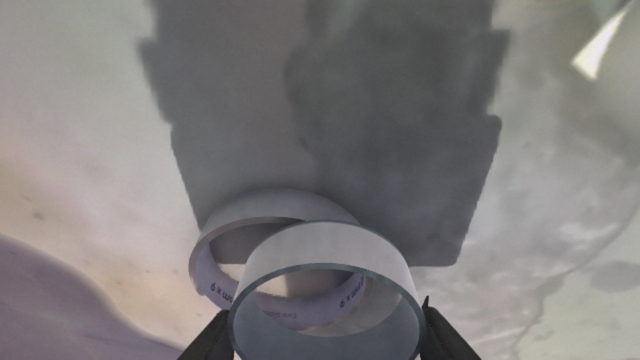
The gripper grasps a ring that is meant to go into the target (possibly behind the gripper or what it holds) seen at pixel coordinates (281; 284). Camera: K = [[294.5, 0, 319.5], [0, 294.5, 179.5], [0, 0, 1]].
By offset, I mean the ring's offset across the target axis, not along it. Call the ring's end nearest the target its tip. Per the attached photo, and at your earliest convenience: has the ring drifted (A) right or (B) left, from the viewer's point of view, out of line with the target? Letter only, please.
A
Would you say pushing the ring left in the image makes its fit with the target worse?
No
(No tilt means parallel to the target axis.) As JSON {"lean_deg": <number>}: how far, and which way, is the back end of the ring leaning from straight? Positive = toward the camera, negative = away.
{"lean_deg": 8}
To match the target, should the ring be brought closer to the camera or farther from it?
Farther
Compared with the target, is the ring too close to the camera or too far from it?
Too close
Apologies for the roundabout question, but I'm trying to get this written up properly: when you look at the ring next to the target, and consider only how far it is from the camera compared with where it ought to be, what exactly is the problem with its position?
It's too close to the camera
